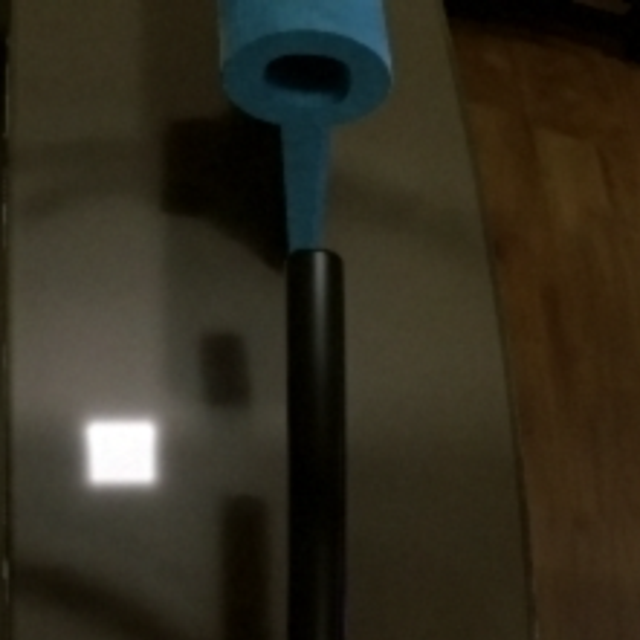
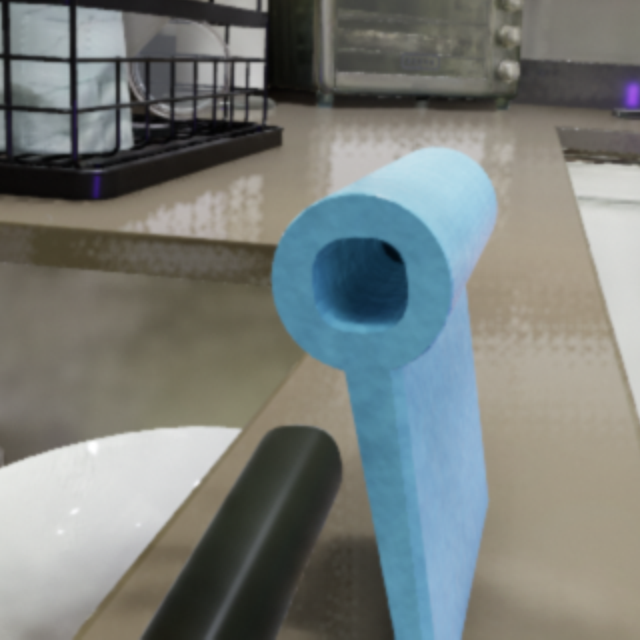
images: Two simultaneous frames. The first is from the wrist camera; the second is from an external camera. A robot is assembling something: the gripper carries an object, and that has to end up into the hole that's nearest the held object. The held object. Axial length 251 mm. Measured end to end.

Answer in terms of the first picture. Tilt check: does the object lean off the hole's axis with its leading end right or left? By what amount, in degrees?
right, 1°
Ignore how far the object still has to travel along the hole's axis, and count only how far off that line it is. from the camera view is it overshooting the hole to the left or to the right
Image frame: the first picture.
to the left
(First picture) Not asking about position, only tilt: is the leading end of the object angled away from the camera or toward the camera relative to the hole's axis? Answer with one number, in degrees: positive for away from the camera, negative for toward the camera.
-8
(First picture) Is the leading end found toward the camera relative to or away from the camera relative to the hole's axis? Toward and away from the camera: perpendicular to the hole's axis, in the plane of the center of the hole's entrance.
away
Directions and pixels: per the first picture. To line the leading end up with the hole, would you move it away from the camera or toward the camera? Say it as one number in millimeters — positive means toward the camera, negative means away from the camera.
9.7
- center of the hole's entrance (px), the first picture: (307,81)
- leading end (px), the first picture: (313,255)
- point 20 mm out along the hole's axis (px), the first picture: (314,182)
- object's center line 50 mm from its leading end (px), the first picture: (316,595)
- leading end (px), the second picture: (305,454)
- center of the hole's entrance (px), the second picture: (359,285)
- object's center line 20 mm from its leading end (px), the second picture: (225,610)
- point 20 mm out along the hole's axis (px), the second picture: (311,334)
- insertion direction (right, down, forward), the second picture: [0.16, -0.16, 0.97]
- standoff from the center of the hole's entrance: 26.2 mm
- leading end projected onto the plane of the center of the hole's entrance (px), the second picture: (369,362)
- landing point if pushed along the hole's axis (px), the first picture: (305,121)
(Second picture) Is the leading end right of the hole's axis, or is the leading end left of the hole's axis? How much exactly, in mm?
right, 1.1 mm
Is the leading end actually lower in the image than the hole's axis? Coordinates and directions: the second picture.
yes
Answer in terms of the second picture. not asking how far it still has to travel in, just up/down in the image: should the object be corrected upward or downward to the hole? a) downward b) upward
b
